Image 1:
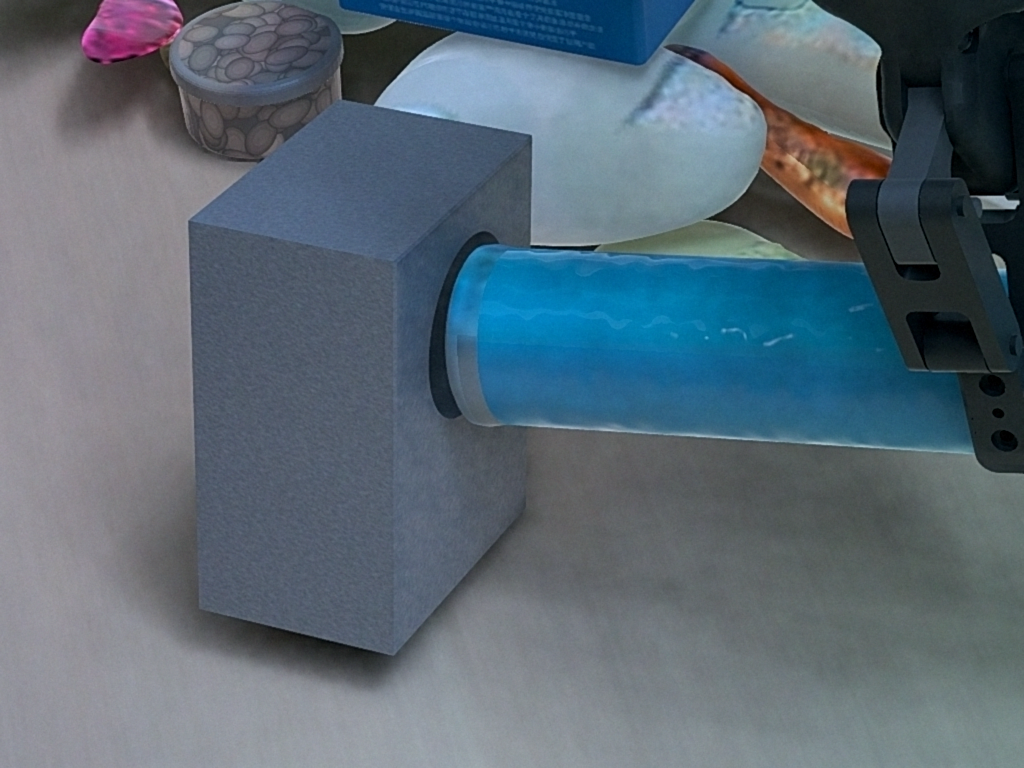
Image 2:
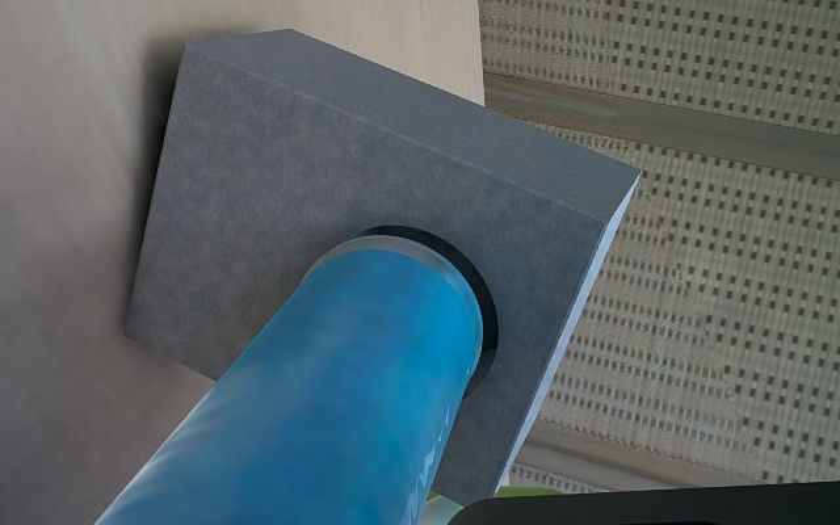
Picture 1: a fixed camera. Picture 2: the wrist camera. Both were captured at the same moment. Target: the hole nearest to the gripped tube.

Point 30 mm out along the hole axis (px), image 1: [576, 347]
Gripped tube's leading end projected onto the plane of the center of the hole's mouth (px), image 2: [394, 318]
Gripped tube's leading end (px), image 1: [478, 334]
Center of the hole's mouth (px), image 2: [402, 321]

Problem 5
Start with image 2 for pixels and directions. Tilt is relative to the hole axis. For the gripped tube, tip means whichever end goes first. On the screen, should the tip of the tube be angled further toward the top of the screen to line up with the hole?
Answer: No

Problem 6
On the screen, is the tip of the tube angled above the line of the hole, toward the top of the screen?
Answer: Yes
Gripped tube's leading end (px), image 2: [390, 322]
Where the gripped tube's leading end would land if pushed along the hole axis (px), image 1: [468, 332]

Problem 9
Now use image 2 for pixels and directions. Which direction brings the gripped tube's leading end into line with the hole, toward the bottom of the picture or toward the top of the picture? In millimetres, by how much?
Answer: 1 mm down

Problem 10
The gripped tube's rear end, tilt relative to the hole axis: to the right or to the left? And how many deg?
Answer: 8° right
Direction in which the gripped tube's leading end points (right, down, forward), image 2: [0.21, -0.36, 0.91]
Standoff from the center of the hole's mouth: 3 mm
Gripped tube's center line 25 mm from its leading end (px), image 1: [568, 339]
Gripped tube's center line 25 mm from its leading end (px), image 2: [362, 370]
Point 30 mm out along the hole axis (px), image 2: [353, 368]

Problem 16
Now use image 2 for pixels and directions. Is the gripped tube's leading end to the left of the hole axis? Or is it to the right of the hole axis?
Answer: Left

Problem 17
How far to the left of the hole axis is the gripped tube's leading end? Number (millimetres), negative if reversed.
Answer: 2
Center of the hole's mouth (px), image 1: [468, 325]
